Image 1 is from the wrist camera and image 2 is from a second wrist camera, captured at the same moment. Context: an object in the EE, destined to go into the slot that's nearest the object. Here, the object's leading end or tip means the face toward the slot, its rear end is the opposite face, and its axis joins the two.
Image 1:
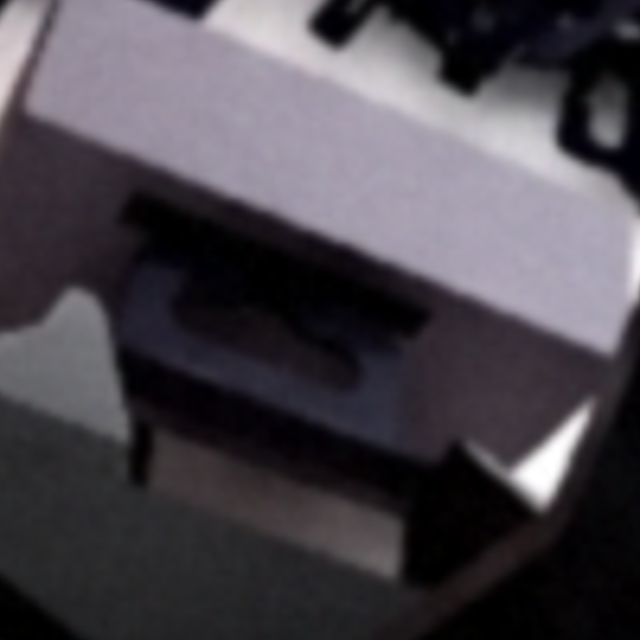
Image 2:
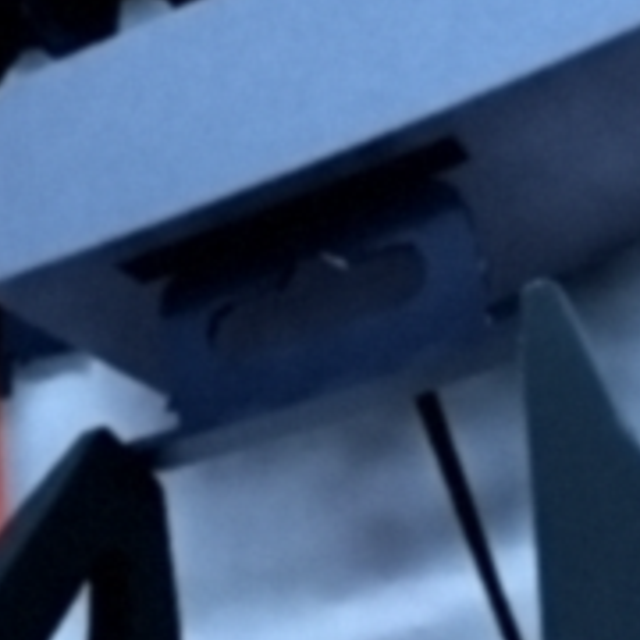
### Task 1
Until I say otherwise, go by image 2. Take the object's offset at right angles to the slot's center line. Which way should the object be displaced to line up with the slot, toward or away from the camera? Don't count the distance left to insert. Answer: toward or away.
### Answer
toward

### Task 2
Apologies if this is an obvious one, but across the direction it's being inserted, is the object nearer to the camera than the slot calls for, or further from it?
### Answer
further

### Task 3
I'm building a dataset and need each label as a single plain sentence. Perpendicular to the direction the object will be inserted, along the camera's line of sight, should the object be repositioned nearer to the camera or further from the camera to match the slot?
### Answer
It should be repositioned nearer to the camera.

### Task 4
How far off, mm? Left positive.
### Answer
-1.4 mm

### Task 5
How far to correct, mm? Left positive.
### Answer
1.4 mm
